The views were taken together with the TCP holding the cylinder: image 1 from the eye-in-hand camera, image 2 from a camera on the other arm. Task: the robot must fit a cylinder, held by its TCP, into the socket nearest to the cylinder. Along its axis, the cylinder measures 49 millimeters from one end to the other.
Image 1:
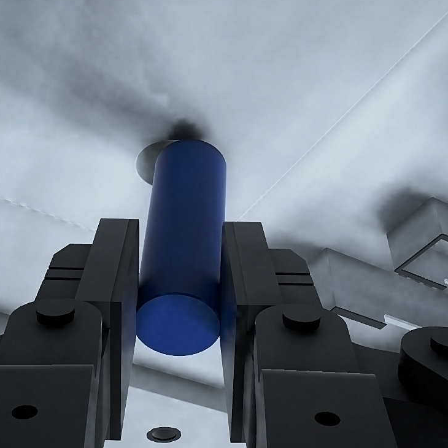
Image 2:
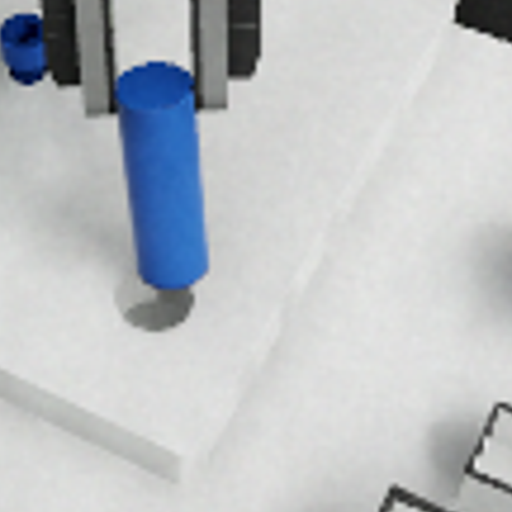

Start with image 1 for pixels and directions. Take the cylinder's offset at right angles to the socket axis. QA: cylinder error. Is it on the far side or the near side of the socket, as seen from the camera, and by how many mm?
Near side, 4.7 mm
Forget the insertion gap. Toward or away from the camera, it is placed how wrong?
Too much toward the camera
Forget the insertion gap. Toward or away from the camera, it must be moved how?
Away from the camera
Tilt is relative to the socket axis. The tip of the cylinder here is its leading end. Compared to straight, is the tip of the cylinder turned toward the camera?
No
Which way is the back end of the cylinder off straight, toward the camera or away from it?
Toward the camera, by 12°.
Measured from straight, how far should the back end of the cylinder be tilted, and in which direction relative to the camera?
12°, away from the camera
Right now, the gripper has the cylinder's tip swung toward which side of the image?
Right
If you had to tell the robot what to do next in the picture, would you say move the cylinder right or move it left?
I'd say move it left.
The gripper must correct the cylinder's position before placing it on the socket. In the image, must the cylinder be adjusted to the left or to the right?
To the left
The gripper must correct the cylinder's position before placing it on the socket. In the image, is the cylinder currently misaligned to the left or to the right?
To the right
